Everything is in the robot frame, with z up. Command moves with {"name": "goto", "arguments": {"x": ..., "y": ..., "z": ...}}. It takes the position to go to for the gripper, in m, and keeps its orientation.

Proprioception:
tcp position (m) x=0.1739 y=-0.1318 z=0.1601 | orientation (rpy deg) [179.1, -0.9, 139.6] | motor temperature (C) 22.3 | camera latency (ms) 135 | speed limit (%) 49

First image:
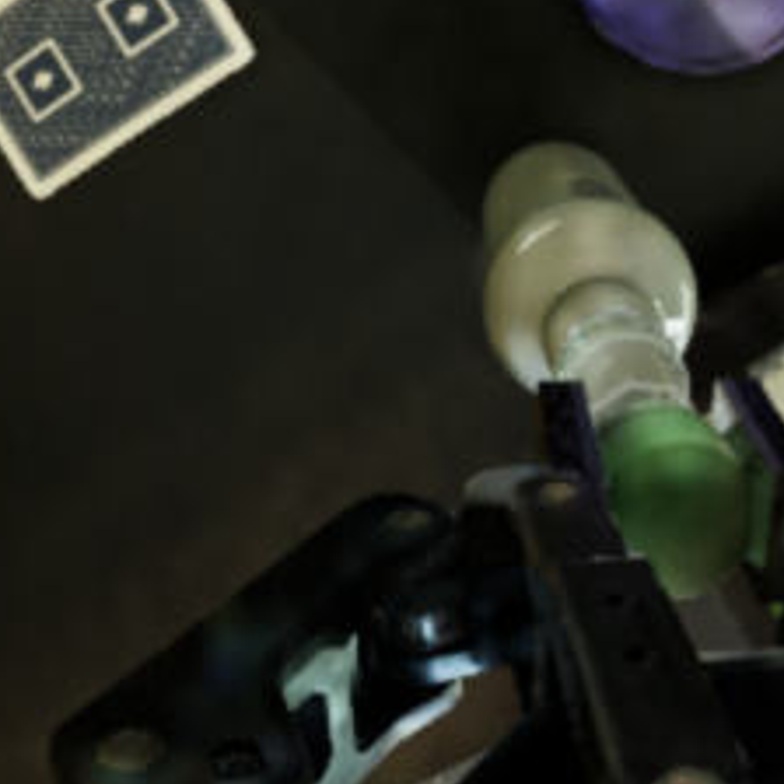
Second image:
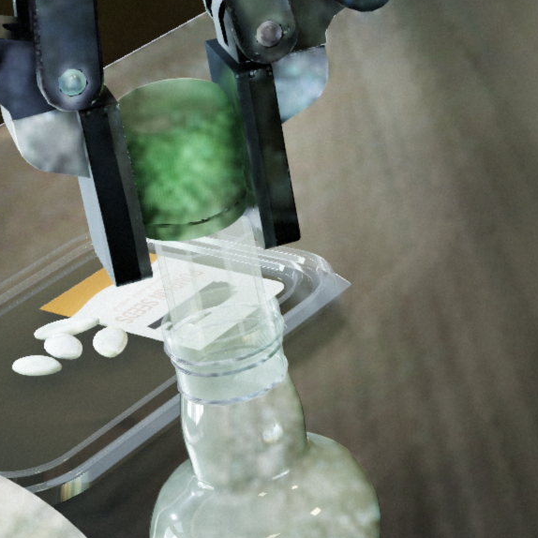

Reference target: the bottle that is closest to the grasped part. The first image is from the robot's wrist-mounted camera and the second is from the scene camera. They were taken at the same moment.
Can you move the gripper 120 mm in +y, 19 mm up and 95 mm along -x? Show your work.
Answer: Now at x=0.1739 y=-0.1318 z=0.1601
Move by x=-0.0950 y=0.1200 z=0.0190
x: 0.1739 - 0.0950 = 0.0789
y: -0.1318 + 0.1200 = -0.0118
z: 0.1601 + 0.0190 = 0.1791
=> {"name": "goto", "arguments": {"x": 0.0789, "y": -0.0118, "z": 0.1791}}
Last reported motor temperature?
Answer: 22.3 C
